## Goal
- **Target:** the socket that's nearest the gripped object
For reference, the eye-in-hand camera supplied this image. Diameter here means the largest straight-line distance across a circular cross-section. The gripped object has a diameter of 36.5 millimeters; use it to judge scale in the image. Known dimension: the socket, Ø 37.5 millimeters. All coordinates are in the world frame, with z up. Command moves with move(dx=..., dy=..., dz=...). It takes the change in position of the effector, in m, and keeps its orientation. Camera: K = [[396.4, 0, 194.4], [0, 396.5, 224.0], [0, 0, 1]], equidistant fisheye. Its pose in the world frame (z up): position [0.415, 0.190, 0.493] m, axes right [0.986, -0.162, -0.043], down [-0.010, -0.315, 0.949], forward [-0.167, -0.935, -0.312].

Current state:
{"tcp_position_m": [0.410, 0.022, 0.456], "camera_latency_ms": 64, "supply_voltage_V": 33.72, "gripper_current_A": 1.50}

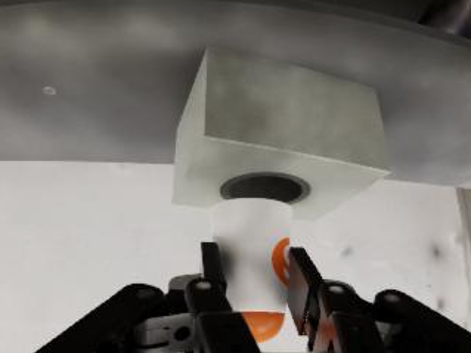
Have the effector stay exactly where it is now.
move(dx=0.000, dy=0.000, dz=0.000)
